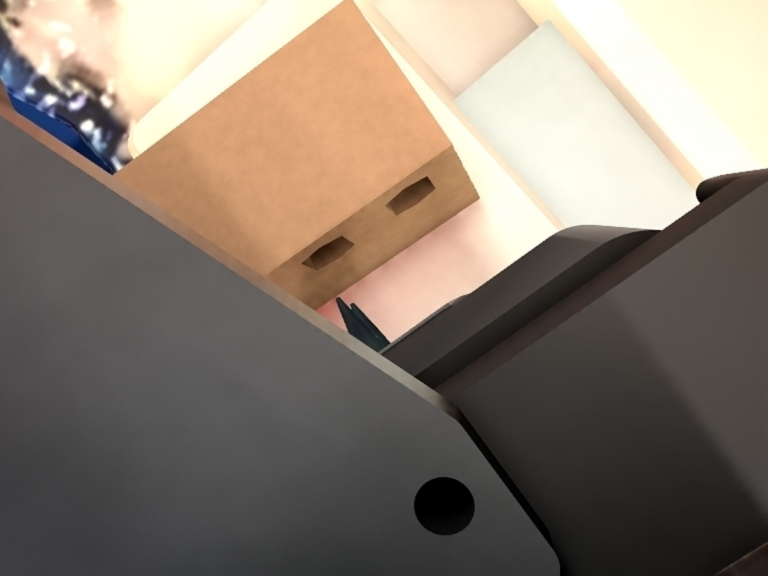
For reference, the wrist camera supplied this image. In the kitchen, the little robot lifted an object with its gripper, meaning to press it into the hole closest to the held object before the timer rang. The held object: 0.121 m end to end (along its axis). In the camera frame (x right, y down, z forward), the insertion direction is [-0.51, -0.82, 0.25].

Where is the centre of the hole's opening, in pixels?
(328, 253)
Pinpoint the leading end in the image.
(344, 300)
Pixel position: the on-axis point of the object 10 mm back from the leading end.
(368, 339)
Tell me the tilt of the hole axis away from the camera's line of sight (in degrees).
71°
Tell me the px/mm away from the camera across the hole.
1.4
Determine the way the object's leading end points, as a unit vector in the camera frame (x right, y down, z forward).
[-0.53, -0.82, 0.24]
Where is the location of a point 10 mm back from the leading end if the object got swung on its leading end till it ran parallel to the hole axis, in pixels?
(367, 339)
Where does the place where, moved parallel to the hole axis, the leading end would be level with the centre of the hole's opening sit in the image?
(317, 255)
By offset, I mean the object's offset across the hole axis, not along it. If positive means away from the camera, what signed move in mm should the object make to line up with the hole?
+2.9 mm
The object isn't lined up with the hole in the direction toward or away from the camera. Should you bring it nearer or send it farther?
Farther
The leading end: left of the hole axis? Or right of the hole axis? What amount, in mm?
left, 2.4 mm
